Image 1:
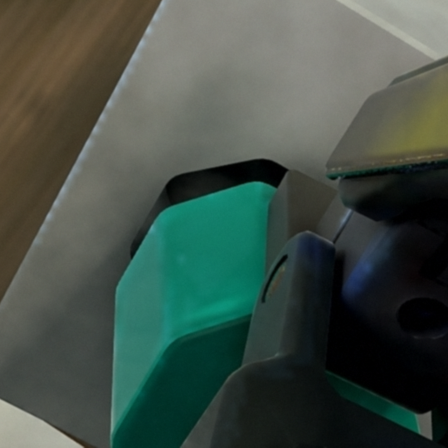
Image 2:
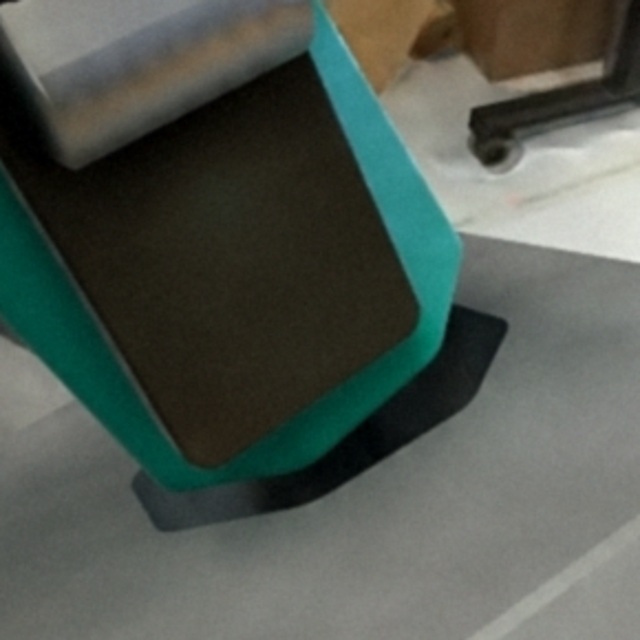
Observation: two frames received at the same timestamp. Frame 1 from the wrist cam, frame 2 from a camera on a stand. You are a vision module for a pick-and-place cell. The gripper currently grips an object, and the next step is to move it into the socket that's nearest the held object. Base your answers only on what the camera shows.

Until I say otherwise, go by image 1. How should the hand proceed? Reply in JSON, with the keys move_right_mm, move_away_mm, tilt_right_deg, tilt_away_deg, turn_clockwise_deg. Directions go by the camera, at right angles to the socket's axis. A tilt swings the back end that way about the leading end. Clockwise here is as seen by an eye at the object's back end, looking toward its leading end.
{"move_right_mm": 0.6, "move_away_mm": -0.1, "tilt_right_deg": -15, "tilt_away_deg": 10, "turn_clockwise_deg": 0}
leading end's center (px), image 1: (240, 295)
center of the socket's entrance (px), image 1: (251, 271)
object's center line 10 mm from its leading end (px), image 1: (247, 326)
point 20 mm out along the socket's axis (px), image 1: (228, 342)
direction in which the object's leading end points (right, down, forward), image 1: [-0.22, -0.34, 0.92]
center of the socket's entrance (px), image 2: (318, 402)
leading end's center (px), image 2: (291, 338)
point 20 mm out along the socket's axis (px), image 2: (232, 230)
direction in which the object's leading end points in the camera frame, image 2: [0.44, 0.72, 0.54]
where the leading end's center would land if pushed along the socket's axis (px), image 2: (322, 399)
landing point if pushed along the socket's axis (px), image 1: (248, 270)
